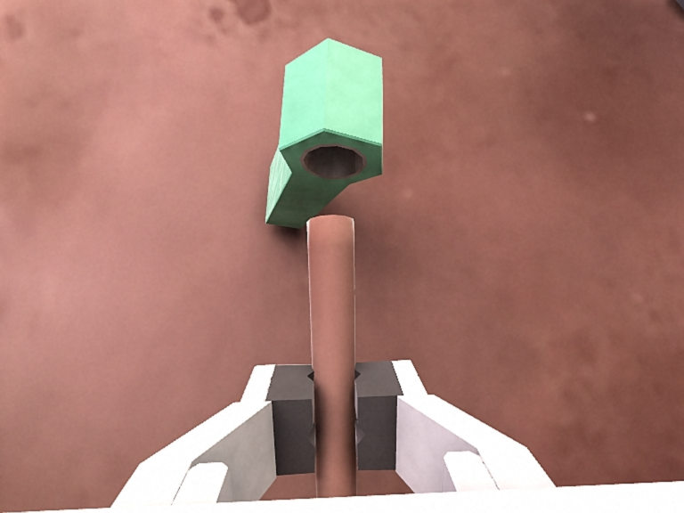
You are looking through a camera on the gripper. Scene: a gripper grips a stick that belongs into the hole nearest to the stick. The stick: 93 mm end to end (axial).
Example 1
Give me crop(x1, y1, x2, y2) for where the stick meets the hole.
crop(130, 0, 520, 390)
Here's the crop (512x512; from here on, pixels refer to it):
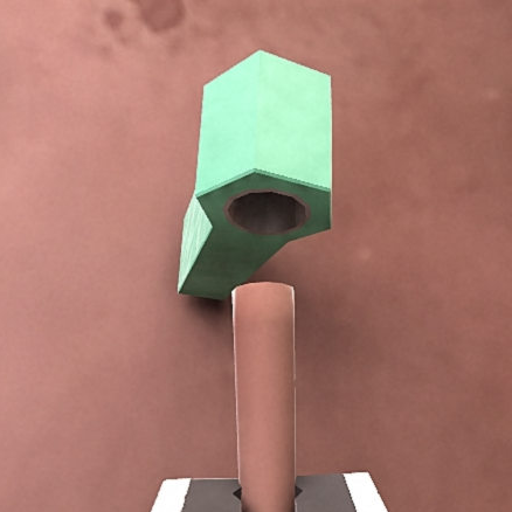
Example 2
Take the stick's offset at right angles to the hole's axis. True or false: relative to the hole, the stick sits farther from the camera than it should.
False
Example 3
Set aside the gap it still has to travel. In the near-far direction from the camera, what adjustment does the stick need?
Move it farther from the camera.
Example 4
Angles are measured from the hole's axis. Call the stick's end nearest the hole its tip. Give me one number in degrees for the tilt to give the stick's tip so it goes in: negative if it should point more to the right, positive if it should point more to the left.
-4°
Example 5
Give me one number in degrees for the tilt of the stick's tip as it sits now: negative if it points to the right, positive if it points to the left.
+4°
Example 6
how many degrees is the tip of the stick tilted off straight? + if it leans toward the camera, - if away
+4°
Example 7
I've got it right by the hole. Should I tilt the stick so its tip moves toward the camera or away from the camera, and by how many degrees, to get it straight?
Tip away from the camera, 4°
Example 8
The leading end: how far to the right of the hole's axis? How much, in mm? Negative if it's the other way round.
0
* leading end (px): (263, 291)
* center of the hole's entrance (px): (267, 214)
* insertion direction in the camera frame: [0.03, -0.97, 0.24]
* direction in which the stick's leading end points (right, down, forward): [-0.03, -0.98, 0.17]
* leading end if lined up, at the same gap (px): (263, 303)
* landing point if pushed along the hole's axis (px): (267, 195)
